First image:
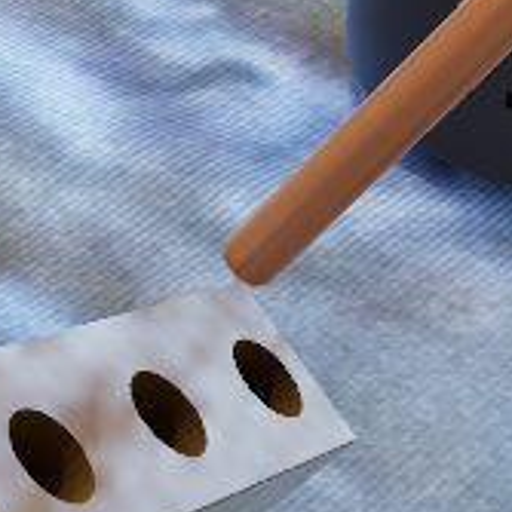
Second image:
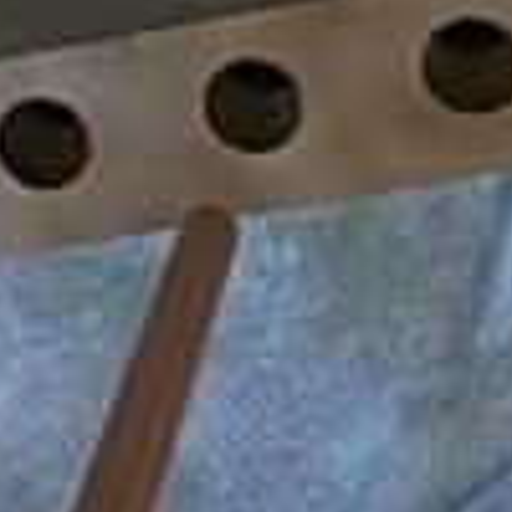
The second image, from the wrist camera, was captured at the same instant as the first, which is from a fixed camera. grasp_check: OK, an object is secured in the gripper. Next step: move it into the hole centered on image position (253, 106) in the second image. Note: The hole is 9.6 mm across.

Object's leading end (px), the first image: (238, 272)
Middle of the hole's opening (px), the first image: (169, 413)
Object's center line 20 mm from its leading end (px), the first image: (389, 122)
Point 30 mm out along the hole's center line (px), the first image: (402, 215)
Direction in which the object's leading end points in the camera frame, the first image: [-0.66, 0.69, 0.30]
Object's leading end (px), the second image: (212, 226)
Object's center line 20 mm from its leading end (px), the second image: (174, 335)
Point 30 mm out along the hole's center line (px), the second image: (236, 222)
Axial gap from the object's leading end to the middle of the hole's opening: 11.8 mm
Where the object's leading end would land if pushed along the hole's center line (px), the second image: (219, 180)
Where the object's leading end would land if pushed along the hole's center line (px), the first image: (152, 346)
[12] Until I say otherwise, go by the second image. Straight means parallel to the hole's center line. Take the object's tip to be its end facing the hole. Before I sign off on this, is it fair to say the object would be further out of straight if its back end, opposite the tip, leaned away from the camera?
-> Yes
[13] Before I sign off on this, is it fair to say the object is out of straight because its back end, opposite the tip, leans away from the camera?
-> Yes
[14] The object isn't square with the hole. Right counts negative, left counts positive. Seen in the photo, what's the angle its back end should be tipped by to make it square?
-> -5°
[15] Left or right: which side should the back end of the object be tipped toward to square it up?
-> Right
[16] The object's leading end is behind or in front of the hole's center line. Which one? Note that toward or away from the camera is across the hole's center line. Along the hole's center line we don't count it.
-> Behind
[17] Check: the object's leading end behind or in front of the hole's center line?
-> Behind
